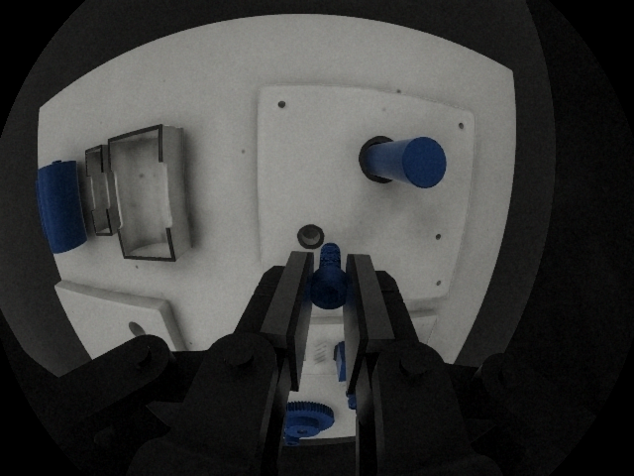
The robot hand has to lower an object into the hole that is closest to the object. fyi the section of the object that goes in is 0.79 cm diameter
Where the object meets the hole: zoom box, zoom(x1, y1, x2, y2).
zoom(260, 200, 360, 300)
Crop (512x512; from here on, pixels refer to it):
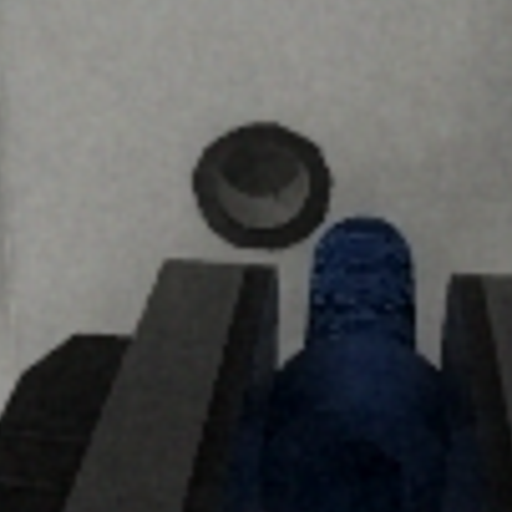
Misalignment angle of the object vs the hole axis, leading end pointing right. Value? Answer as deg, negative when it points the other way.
7.4
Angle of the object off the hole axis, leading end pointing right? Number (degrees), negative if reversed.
7.4
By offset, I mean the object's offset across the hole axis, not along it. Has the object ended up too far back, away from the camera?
Yes
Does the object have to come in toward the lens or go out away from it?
in
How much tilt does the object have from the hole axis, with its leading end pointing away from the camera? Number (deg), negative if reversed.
-5.7
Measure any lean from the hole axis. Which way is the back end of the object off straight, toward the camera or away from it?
Away from the camera, by 5.7°.
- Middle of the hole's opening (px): (262, 188)
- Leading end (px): (363, 260)
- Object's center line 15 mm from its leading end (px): (360, 367)
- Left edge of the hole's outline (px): (215, 195)
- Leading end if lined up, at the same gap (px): (267, 258)
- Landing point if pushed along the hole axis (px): (344, 190)
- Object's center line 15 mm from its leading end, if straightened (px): (385, 345)
